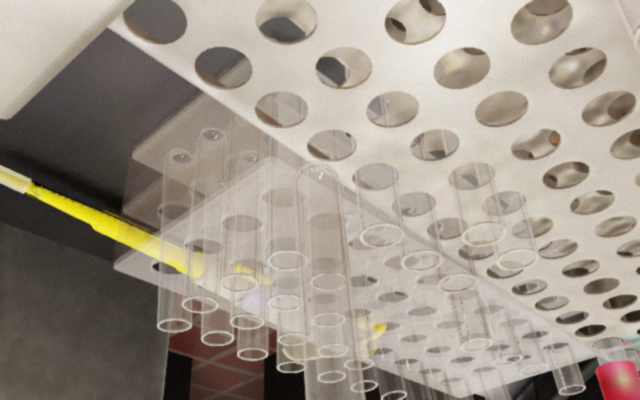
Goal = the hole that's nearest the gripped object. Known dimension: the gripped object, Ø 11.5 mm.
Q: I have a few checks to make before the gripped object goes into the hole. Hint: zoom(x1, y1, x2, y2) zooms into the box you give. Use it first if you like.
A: zoom(160, 60, 450, 350)
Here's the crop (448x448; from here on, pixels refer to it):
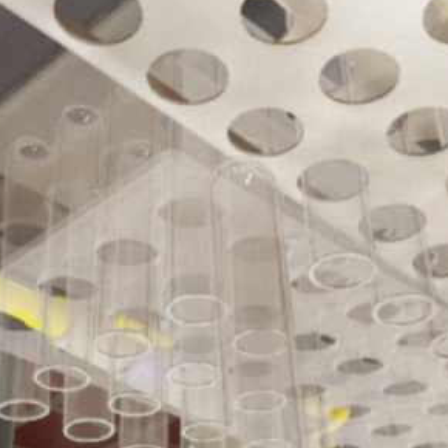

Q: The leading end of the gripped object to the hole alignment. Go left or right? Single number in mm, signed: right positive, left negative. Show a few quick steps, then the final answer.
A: Leading end at [238, 164], hole at [265, 133]
Gap along the axis ≈ 8.9 mm
Pushed straight in, it lands at [236, 122]
Its miss has a component of 28.1 px left
Scale that way ≈ 6.05 px/mm
Offset = 28.1 / 6.05 = 4.6 mm
Final answer: 4.6

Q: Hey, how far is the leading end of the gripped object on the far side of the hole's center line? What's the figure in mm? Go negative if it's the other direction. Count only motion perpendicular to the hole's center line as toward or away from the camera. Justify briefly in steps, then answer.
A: Leading end at [238, 164], hole at [265, 133]
Gap along the axis ≈ 8.9 mm
Pushed straight in, it lands at [236, 122]
Its miss has a component of 12.6 px to the near side
Scale that way ≈ 3.93 px/mm
Offset = 12.6 / 3.93 = 3.2 mm
Final answer: -3.2
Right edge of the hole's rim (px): [304, 131]
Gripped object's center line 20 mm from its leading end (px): [248, 271]
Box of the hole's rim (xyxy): [226, 107, 303, 157]
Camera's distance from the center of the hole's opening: 16.7 cm
